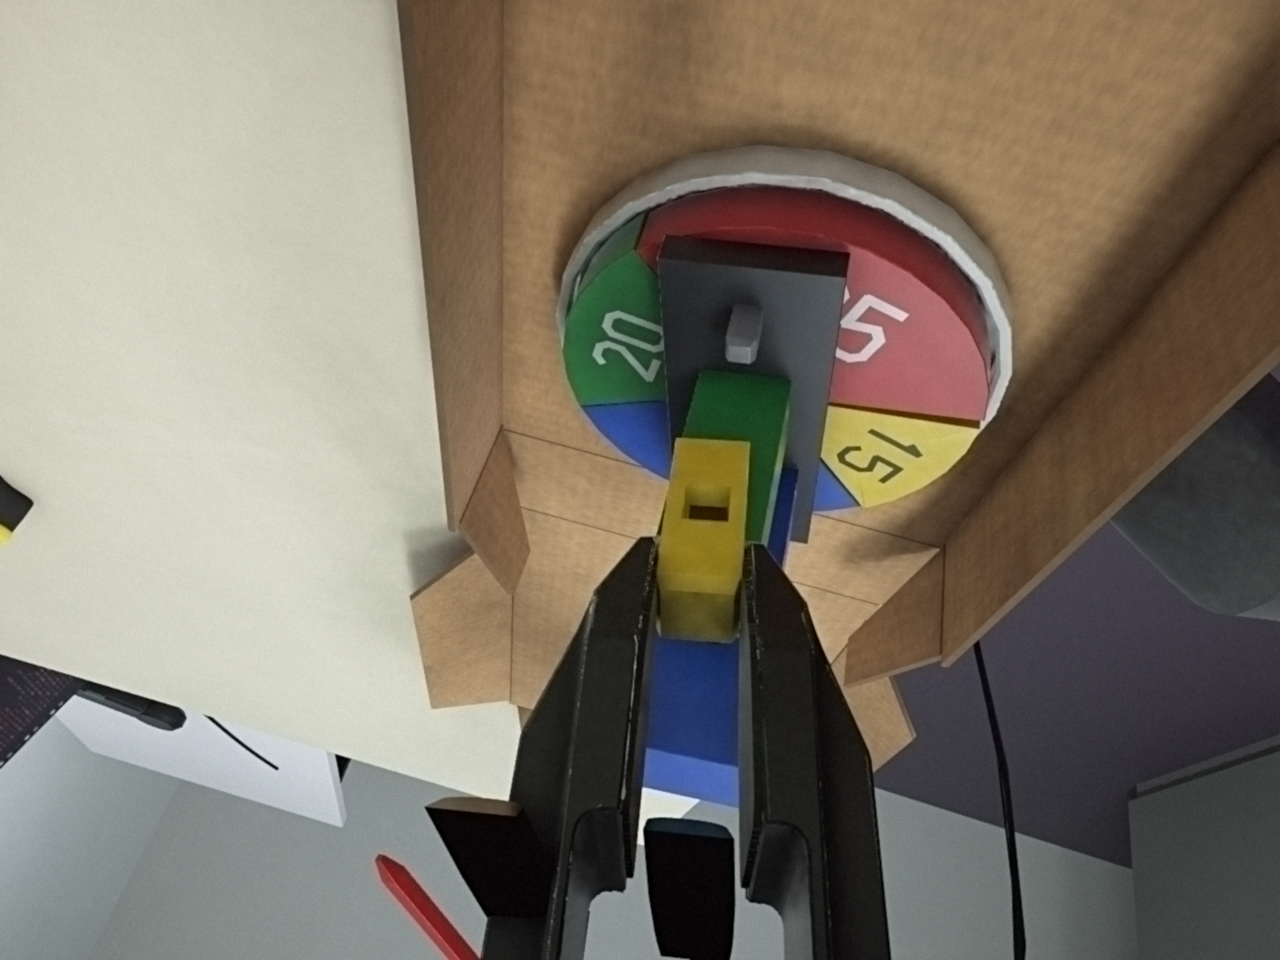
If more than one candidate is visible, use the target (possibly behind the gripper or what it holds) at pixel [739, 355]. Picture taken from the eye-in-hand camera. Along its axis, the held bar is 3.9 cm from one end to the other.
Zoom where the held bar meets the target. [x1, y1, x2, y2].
[510, 240, 920, 650]
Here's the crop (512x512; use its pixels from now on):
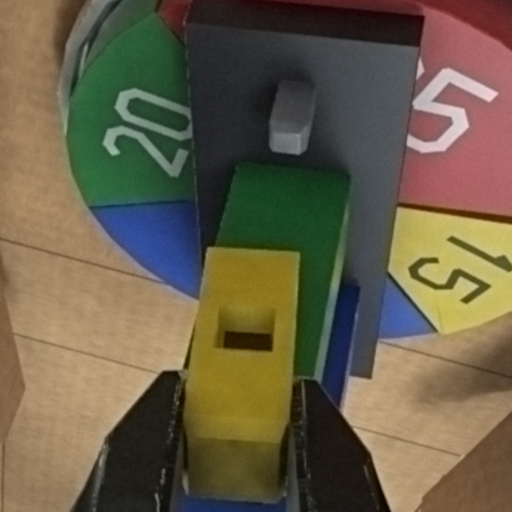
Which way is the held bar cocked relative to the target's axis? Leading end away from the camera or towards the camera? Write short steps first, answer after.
If it were straight, the held bar would be seen about 54° from end-on
It's seen about 39° from end-on
Its back end leans 54 - 39 = 15° towards the camera, so its leading end points away from the camera
Answer: Away
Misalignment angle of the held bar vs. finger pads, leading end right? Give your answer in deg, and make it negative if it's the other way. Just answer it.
3
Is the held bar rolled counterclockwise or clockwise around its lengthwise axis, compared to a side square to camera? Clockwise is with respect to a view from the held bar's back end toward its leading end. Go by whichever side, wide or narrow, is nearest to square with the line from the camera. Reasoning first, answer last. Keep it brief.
Across its leading end, its midline runs from x=207, y=281 to x=297, y=286
Square to the camera, that would run from x=207, y=279 to x=297, y=288
So it's rolled about 3° counterclockwise
Answer: Counterclockwise
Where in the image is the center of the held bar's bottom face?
x=252, y=283
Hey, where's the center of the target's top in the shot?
x=286, y=143
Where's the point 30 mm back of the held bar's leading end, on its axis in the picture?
x=237, y=422
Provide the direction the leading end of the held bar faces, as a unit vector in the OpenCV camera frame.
[0.12, -0.64, 0.76]
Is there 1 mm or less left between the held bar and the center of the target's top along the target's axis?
No
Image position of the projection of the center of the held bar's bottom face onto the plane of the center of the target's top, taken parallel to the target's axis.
x=285, y=141
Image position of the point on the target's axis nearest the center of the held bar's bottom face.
x=252, y=285
